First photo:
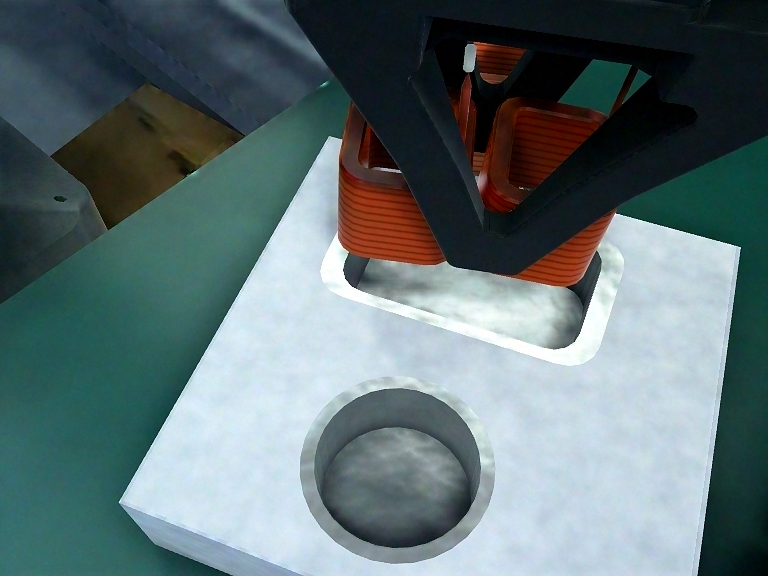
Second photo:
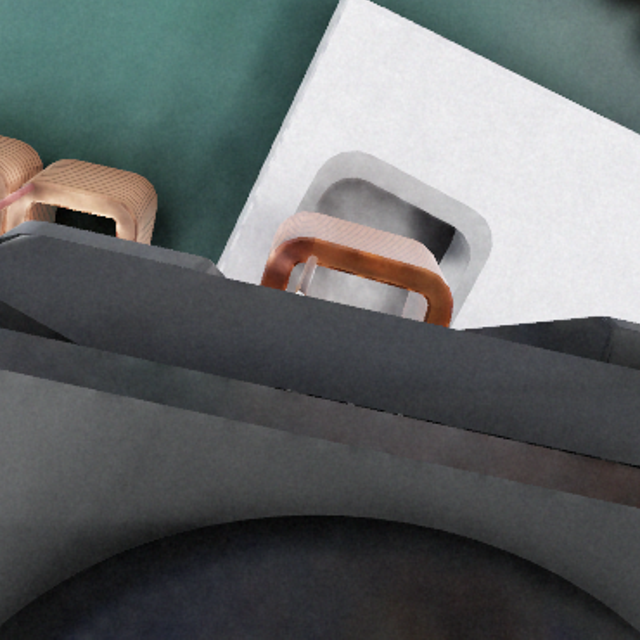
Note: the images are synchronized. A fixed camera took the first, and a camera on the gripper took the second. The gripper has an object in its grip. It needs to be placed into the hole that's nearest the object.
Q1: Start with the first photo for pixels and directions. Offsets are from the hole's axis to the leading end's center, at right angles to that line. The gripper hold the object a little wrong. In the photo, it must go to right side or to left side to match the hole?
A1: Right side
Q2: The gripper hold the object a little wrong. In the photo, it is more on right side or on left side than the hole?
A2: Left side
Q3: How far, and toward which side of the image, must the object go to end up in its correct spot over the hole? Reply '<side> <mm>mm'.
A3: right 3.1mm
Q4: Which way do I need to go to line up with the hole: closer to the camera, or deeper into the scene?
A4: Closer to the camera.
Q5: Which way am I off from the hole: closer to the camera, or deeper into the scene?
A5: Deeper into the scene.
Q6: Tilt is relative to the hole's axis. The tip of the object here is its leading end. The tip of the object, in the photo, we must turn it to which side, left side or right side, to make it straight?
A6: right
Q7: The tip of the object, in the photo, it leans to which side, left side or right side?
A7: left
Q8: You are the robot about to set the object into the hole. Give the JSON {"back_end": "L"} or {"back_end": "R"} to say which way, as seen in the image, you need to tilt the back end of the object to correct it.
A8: {"back_end": "L"}
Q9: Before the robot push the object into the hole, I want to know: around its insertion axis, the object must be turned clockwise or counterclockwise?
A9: Clockwise
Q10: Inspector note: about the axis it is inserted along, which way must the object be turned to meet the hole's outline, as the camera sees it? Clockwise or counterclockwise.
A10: clockwise
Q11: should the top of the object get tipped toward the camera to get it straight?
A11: yes
